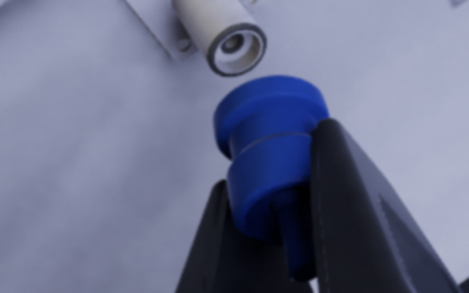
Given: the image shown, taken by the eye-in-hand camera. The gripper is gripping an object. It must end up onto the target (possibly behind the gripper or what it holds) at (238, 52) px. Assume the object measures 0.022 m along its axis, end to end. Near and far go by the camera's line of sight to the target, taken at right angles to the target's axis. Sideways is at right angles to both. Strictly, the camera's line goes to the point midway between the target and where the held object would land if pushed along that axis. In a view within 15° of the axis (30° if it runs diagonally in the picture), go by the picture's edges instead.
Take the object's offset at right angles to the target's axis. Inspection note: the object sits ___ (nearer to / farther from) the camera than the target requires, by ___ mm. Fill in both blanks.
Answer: Farther from, 1.8 mm
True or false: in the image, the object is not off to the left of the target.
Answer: False
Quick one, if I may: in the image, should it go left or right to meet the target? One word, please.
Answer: right
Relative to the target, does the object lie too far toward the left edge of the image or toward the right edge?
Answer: It lies too far toward the left edge.
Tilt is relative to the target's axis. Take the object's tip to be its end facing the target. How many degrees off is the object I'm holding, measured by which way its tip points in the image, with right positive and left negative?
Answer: 16.1°
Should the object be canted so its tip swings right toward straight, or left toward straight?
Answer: Left
